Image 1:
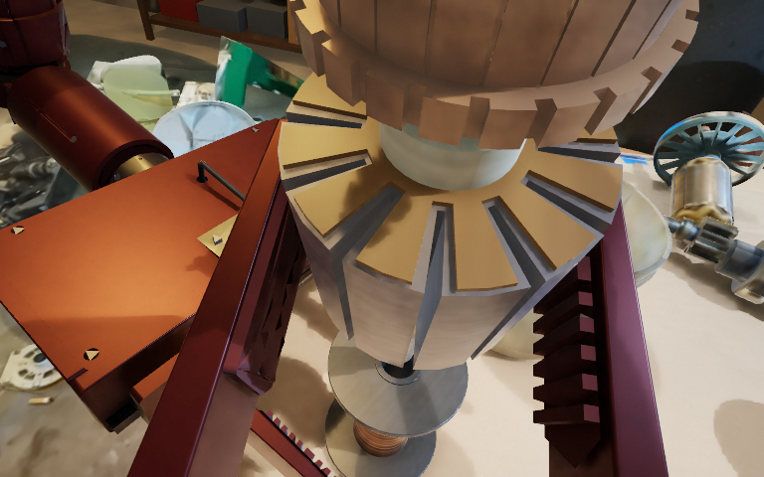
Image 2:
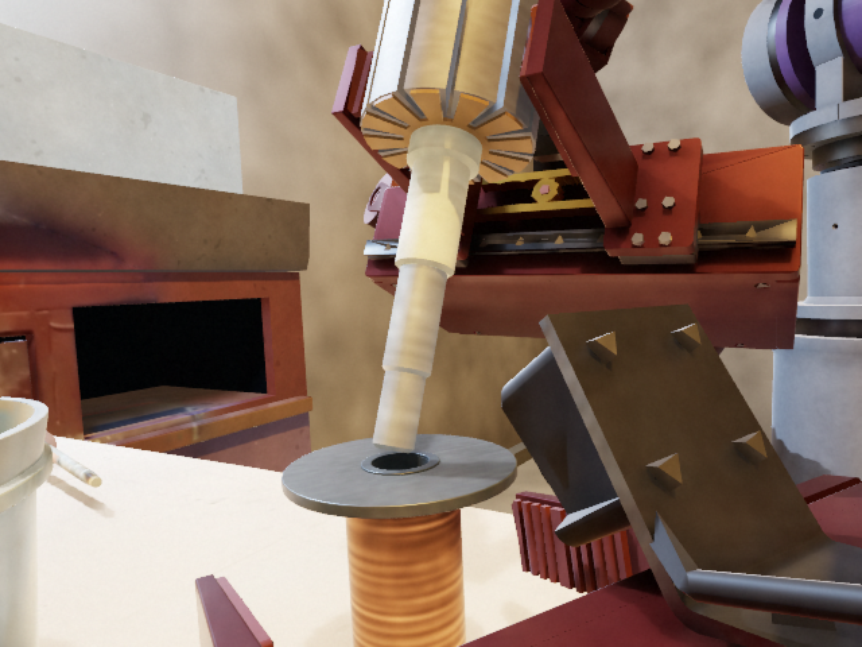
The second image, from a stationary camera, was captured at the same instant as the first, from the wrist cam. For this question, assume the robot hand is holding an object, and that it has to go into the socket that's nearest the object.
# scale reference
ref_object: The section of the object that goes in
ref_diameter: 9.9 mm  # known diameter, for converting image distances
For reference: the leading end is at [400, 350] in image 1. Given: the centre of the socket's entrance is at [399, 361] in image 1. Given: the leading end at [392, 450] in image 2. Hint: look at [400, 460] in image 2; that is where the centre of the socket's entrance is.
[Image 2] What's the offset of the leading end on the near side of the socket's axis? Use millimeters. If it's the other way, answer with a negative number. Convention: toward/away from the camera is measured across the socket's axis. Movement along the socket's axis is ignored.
2.6
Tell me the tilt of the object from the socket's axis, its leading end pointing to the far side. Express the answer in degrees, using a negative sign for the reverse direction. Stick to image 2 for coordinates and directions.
-14
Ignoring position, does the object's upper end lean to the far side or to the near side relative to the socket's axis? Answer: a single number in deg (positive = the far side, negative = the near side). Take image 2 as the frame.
14
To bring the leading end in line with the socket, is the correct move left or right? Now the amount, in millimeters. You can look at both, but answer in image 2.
right, 1.7 mm
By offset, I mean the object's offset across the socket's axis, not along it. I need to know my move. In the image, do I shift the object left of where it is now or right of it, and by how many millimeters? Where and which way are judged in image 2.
Right of it, 1.7 mm
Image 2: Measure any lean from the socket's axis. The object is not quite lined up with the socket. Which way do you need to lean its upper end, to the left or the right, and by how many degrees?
To the left, 13°
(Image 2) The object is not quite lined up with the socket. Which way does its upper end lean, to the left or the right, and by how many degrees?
To the right, 13°
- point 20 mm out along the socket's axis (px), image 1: [406, 332]
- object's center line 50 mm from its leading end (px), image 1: [410, 308]
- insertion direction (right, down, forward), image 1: [-0.11, 0.73, 0.68]
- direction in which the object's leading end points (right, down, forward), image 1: [-0.01, 0.48, 0.88]
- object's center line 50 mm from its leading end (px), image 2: [427, 249]
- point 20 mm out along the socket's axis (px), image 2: [396, 377]
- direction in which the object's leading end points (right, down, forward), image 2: [-0.16, 0.97, -0.20]
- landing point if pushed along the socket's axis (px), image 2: [393, 464]
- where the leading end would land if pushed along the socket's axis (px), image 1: [399, 355]
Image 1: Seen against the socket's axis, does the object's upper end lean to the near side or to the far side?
near side
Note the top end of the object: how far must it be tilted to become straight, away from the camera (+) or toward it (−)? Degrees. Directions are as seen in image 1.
19°
